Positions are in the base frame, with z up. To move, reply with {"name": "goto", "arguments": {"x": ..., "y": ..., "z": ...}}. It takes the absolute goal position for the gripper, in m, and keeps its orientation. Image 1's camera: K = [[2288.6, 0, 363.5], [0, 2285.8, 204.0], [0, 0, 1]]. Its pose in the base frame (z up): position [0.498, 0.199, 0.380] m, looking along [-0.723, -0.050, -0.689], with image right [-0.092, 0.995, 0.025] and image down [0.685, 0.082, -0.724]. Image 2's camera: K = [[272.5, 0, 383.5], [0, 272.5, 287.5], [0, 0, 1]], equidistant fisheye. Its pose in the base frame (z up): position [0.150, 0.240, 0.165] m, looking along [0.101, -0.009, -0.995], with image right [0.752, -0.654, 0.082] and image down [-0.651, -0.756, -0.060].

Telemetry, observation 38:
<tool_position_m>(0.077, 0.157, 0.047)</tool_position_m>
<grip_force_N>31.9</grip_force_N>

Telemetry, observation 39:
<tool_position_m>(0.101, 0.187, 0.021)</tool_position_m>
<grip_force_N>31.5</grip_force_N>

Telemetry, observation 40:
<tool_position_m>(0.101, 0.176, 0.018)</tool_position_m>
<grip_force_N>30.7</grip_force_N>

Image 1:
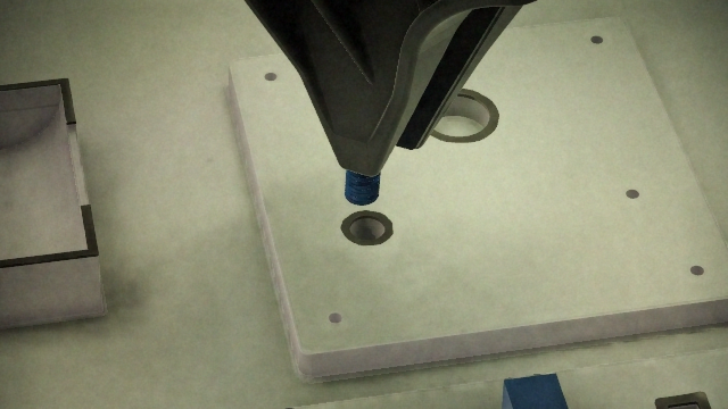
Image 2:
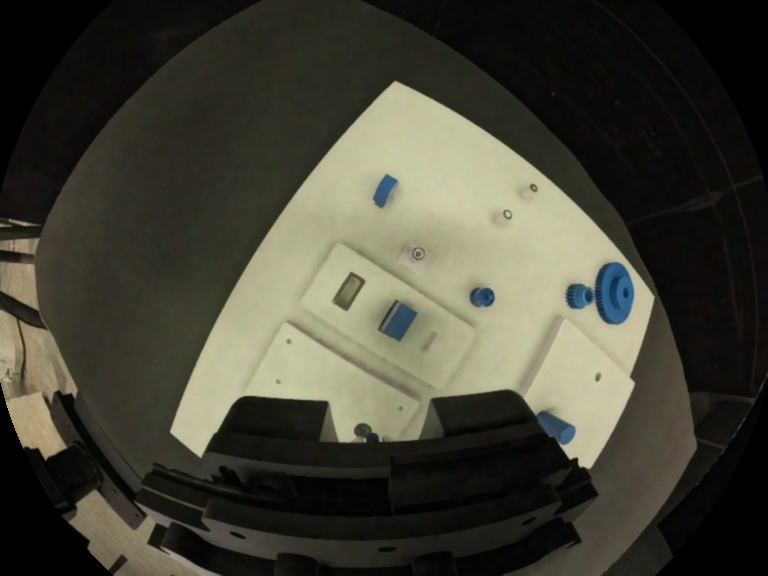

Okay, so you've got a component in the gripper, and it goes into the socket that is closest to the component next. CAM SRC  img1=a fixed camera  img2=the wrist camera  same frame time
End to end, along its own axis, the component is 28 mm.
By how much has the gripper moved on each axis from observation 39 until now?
(0.000, -0.011, -0.003)
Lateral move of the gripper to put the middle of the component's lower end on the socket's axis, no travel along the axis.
{"name": "goto", "arguments": {"x": 0.094, "y": 0.177, "z": 0.018}}
